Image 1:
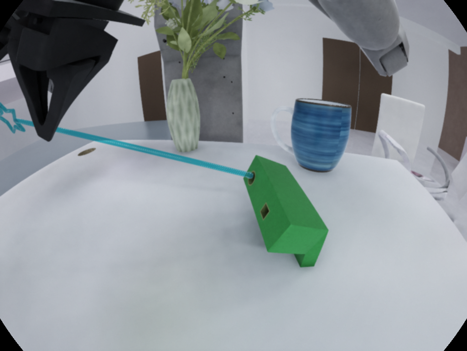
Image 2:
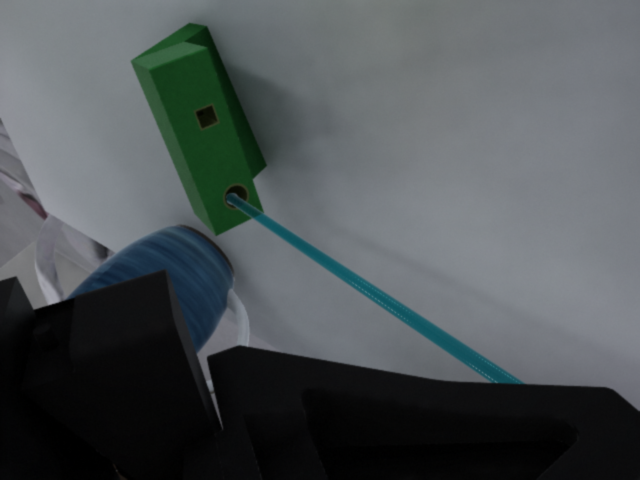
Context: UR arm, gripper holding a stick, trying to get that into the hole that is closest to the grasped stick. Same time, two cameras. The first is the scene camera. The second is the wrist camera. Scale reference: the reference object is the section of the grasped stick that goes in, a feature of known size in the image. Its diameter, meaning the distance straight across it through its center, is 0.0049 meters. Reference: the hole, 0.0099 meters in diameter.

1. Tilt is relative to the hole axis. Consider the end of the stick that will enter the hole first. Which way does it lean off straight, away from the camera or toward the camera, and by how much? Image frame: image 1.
Toward the camera, 1.8°
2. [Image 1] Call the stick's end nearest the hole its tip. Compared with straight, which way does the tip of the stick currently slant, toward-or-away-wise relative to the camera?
Toward the camera
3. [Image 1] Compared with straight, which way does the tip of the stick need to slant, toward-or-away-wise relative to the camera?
Away from the camera
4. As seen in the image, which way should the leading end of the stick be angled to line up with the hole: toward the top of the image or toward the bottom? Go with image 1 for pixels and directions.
bottom
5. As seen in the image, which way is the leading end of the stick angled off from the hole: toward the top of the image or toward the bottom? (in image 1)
top
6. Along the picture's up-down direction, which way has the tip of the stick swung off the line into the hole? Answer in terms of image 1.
Upward
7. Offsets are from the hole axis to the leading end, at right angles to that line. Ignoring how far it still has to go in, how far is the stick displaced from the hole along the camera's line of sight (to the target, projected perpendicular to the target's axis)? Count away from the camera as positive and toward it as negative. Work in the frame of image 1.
-3 mm
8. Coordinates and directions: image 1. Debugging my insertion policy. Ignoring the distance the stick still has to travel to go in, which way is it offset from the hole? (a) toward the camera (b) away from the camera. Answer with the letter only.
a
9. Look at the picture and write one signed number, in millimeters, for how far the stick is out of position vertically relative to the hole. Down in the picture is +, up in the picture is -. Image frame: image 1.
-2 mm
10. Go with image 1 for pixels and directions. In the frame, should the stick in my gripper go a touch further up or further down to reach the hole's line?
down
